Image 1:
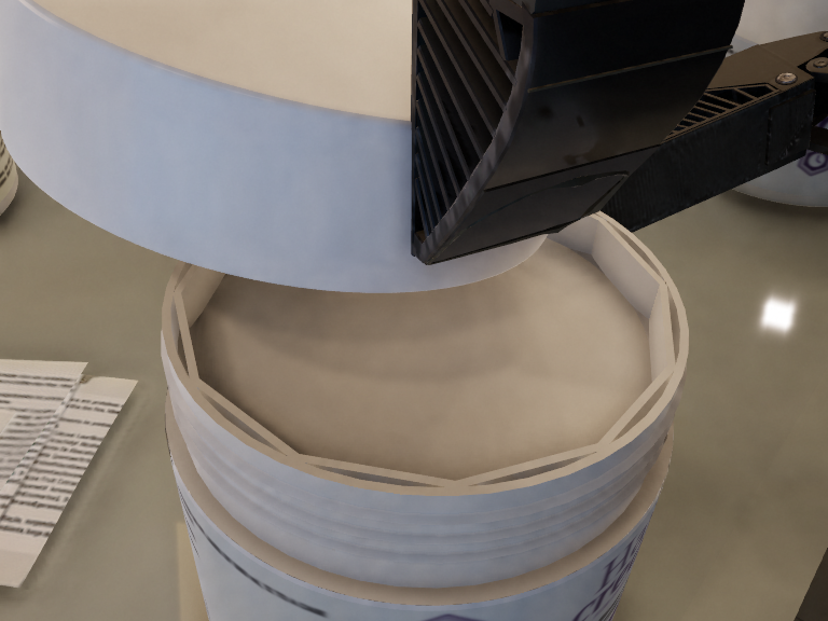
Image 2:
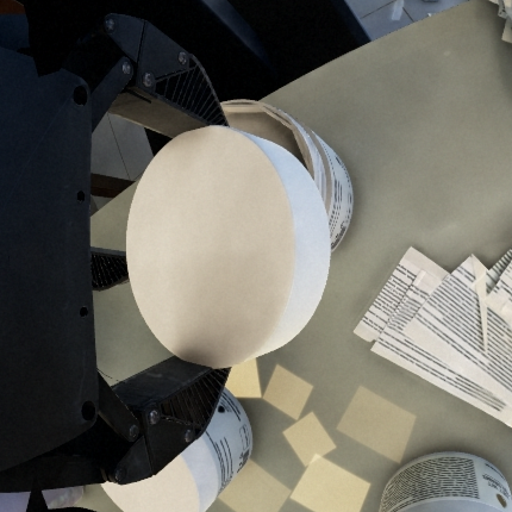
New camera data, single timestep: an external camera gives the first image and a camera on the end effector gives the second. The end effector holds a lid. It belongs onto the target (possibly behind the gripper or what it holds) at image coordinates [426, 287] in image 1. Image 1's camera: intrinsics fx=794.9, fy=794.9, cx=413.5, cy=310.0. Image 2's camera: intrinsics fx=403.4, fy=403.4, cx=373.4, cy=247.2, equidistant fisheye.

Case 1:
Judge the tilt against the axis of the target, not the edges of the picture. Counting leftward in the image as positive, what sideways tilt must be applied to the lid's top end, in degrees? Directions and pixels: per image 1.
12°
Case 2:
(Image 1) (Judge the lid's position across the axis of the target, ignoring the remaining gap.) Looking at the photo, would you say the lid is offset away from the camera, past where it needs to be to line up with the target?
Yes
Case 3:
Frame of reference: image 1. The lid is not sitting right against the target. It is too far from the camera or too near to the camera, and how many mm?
Too far from the camera, by 22.6 mm.
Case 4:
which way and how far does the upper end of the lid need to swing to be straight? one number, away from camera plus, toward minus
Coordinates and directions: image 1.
-5°
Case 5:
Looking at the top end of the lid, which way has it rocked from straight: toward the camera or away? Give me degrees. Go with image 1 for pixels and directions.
Away from the camera, 5°
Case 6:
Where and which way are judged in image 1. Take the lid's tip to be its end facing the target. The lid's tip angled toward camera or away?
toward
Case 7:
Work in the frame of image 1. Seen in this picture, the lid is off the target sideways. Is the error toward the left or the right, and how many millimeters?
Toward the left, 24.1 mm
